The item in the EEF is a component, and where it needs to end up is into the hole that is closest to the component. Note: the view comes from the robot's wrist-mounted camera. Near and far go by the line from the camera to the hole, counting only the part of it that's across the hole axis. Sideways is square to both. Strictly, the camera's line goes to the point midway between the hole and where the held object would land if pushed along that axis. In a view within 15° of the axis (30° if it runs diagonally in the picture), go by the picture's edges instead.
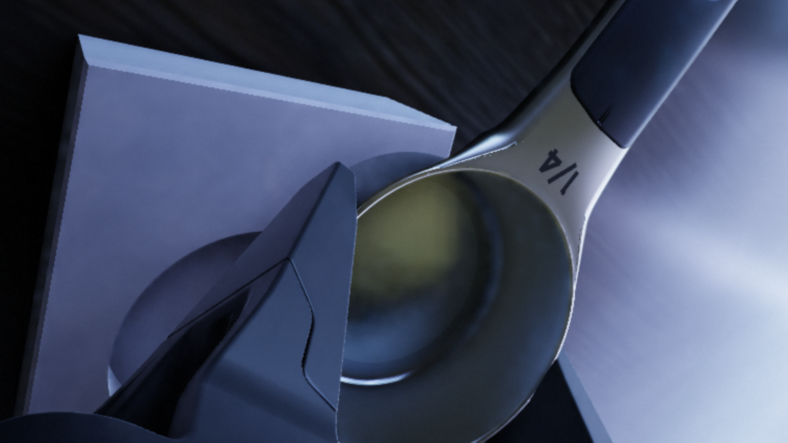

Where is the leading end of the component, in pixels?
(392, 270)

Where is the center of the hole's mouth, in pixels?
(249, 349)

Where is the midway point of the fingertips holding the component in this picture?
(427, 256)

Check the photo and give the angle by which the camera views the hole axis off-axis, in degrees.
37

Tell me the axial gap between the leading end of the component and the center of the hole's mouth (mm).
14.0

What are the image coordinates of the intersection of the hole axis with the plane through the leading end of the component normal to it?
(267, 386)

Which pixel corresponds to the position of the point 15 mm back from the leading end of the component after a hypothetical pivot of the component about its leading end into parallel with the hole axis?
(427, 302)

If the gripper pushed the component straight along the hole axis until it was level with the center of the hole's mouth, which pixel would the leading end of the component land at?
(365, 244)

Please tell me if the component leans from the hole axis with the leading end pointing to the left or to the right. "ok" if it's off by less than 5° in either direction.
ok

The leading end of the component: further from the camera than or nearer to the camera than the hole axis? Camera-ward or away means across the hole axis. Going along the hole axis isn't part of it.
Nearer

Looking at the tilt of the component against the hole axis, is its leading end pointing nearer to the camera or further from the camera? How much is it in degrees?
6° further

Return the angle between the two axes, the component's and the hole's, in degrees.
6
